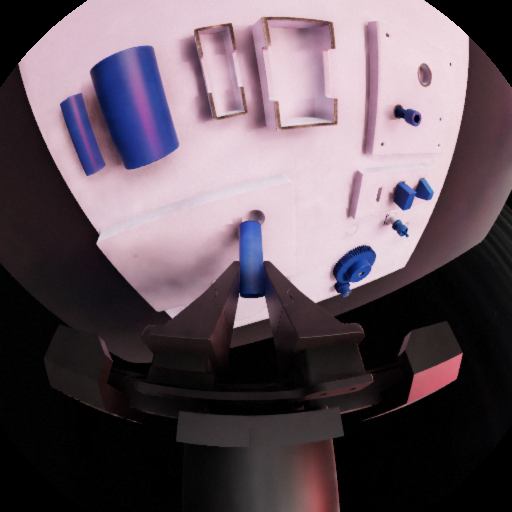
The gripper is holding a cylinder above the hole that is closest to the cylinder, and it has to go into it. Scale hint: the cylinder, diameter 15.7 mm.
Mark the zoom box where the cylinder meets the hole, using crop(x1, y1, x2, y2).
crop(180, 160, 310, 290)
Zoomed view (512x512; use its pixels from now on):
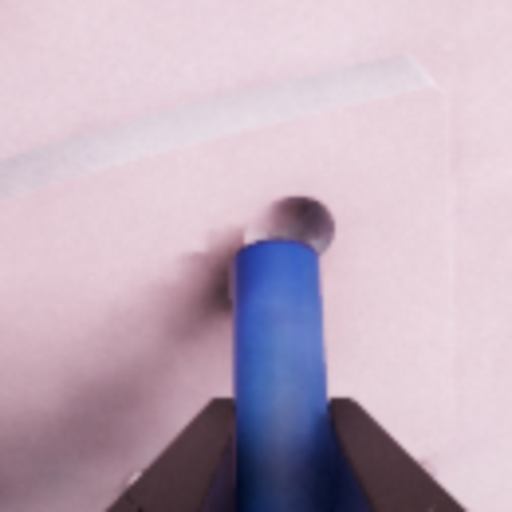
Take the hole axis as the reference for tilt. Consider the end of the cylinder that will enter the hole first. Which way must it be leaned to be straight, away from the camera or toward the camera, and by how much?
Away from the camera, 18°
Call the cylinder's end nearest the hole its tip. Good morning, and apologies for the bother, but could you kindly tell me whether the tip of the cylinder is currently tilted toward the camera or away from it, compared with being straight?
Toward
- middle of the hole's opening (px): (290, 235)
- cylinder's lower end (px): (275, 259)
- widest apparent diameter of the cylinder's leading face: 88 px
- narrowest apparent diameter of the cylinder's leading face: 44 px
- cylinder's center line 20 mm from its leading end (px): (279, 363)
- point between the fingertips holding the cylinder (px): (289, 412)
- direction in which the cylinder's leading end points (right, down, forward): [-0.04, -0.93, 0.37]
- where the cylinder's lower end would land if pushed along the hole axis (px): (268, 239)
